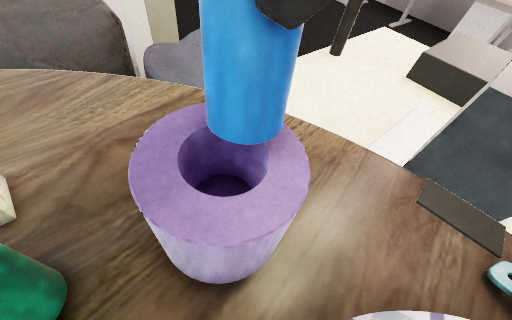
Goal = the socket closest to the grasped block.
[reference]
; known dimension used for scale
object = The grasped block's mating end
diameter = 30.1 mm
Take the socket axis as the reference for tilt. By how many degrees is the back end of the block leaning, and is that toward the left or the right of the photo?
2°, toward the left.

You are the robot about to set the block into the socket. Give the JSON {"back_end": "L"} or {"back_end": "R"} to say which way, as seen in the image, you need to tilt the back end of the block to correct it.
{"back_end": "R"}

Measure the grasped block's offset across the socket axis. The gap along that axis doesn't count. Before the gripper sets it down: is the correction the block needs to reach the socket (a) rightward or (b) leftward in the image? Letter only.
b

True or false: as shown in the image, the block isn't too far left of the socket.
True

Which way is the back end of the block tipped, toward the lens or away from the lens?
Away from the lens

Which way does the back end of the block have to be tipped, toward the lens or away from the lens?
Toward the lens

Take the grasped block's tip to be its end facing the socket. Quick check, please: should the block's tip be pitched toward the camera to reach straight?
No

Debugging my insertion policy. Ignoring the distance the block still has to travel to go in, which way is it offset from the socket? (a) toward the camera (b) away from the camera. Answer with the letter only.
b

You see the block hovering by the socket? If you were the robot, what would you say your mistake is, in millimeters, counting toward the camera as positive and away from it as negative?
-15 mm

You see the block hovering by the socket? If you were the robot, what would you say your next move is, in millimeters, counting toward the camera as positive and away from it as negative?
+15 mm
